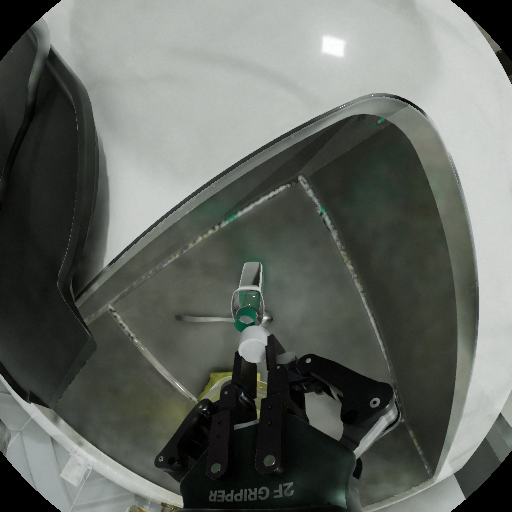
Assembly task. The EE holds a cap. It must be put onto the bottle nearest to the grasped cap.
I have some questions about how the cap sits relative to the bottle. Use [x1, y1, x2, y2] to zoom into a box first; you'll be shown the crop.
[190, 280, 290, 380]
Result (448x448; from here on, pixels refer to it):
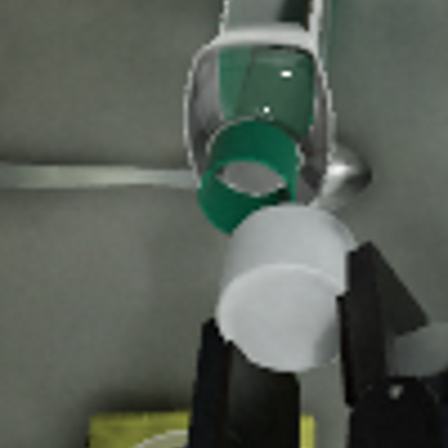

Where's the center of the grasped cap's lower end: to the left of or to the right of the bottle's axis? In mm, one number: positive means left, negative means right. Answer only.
-10.2

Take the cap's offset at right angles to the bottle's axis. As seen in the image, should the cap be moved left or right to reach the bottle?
Left

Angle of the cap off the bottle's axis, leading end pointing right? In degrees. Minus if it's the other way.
0

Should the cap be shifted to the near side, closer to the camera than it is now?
No

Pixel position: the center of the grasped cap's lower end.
(292, 258)

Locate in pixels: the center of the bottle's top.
(246, 199)

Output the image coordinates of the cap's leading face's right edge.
(358, 265)

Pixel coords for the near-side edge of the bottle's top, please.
(251, 157)

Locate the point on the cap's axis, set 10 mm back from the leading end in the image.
(289, 291)

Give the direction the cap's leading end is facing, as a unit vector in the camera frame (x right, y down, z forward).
[0.05, -0.25, 0.97]

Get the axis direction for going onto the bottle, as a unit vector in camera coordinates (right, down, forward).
[0.05, -0.27, 0.96]

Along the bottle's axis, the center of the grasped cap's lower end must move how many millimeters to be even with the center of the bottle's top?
28.6 mm

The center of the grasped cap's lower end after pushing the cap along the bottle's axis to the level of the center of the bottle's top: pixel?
(300, 173)
